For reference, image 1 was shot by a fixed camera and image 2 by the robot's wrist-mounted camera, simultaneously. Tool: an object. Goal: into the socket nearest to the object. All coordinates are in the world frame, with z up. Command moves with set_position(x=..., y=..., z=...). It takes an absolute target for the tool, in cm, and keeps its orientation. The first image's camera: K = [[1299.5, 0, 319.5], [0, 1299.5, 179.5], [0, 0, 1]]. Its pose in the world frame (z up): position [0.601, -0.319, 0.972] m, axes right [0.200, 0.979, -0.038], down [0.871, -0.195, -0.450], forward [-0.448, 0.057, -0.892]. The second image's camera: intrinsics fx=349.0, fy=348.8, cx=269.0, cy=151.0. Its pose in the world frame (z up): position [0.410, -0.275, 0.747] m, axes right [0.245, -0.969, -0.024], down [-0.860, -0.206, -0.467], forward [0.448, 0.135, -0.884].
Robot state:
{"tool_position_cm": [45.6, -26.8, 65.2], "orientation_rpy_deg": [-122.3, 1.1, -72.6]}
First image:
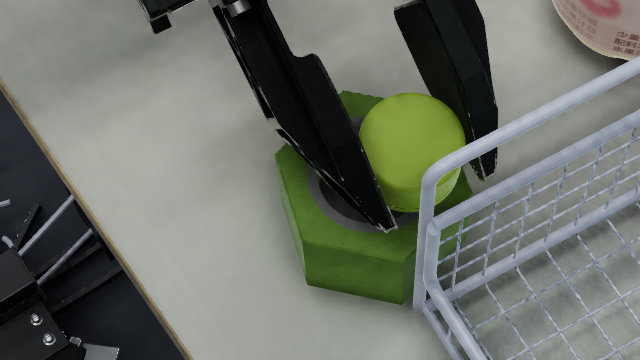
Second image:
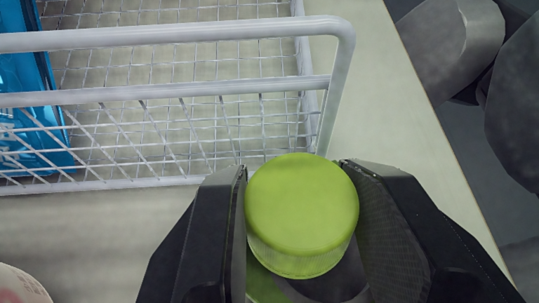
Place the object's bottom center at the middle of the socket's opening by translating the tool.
set_position(x=45.4, y=-27.8, z=64.7)
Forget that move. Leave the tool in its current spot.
set_position(x=45.6, y=-26.8, z=65.2)
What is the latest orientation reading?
[-122.3, 1.1, -72.6]
